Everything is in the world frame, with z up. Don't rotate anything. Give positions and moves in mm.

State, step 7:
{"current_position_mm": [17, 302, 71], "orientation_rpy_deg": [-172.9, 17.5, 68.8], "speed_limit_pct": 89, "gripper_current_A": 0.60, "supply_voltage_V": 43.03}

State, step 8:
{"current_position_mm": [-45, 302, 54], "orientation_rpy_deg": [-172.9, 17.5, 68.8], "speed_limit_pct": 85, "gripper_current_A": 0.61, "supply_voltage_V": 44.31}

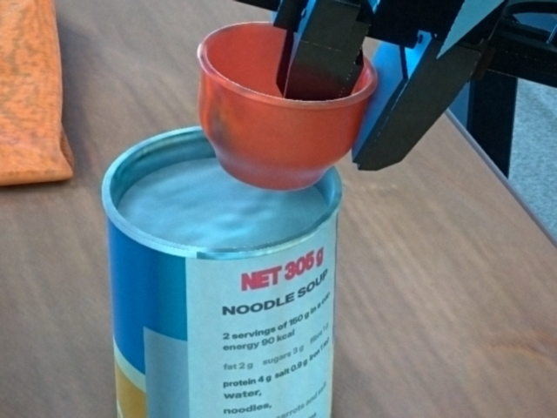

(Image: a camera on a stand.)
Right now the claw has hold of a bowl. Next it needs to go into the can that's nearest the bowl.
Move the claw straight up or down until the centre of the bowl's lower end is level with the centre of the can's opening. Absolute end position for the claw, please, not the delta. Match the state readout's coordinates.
[-45, 302, 51]
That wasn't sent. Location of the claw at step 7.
[17, 302, 71]
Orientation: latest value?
[-172.9, 17.5, 68.8]
